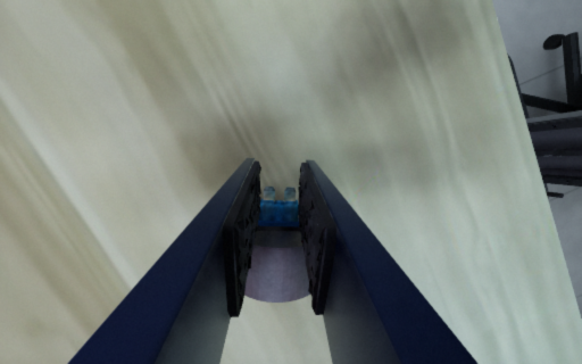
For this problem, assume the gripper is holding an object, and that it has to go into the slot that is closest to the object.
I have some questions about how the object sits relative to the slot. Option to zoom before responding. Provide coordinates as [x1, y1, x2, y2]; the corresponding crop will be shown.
[230, 150, 350, 270]
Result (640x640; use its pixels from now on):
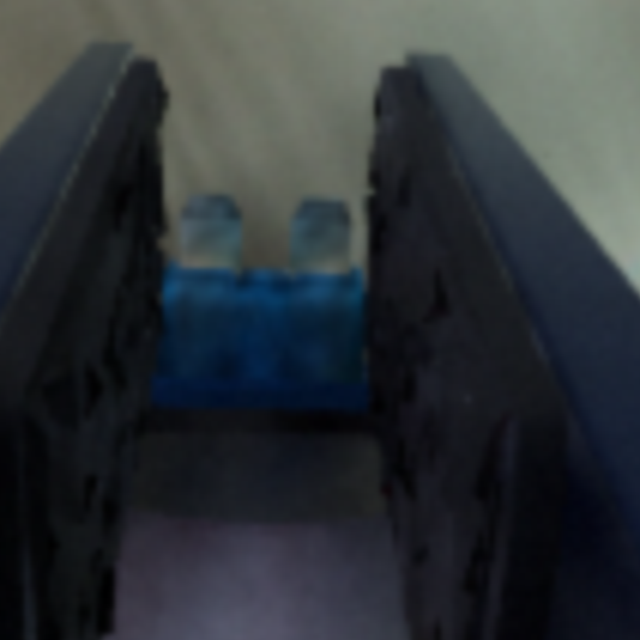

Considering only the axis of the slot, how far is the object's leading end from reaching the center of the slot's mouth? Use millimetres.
1.7 mm

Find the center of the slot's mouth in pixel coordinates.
(263, 411)

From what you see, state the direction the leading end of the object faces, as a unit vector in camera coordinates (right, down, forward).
[-0.05, 0.93, 0.36]

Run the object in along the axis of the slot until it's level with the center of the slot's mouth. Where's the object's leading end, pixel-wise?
(260, 411)

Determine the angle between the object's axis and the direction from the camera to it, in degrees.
57

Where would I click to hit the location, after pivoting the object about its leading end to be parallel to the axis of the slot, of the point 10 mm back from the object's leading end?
(265, 282)

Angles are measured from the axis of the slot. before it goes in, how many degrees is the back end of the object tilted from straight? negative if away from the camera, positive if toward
+14°

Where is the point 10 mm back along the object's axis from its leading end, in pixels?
(264, 292)

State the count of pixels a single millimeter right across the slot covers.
11.1

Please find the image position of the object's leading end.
(261, 392)

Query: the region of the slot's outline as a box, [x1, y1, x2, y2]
[116, 388, 408, 436]

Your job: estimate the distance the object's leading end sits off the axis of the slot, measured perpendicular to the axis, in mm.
0.2
